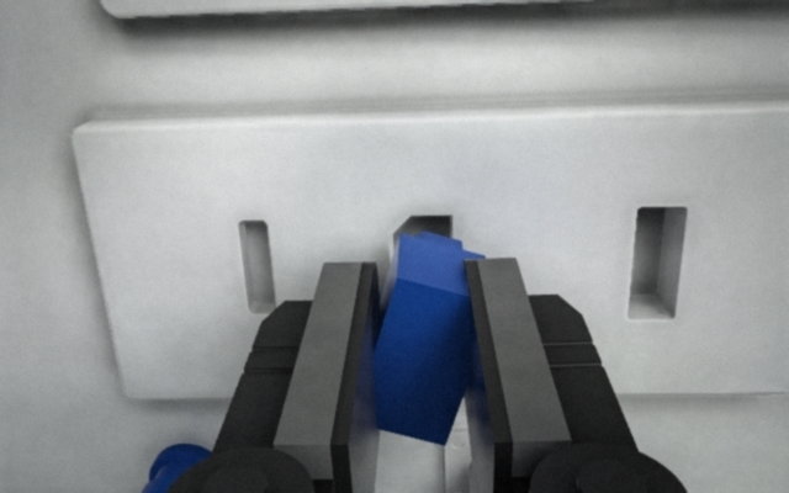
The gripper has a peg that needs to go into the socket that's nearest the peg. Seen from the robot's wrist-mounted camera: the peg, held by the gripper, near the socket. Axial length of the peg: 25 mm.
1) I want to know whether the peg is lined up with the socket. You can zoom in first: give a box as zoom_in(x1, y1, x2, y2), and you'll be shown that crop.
zoom_in(280, 160, 570, 450)
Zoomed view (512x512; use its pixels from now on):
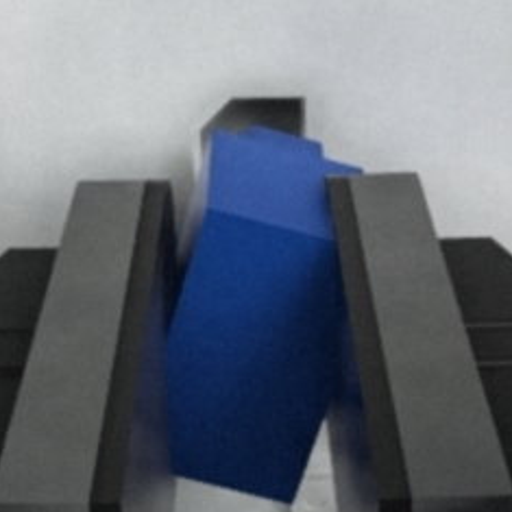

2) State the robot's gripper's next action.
It's lined up and straight, so push it straight in.
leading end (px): (250, 215)
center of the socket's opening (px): (249, 195)
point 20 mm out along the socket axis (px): (247, 299)
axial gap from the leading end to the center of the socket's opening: 4.8 mm
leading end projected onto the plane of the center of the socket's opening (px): (250, 193)
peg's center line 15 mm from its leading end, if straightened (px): (248, 296)
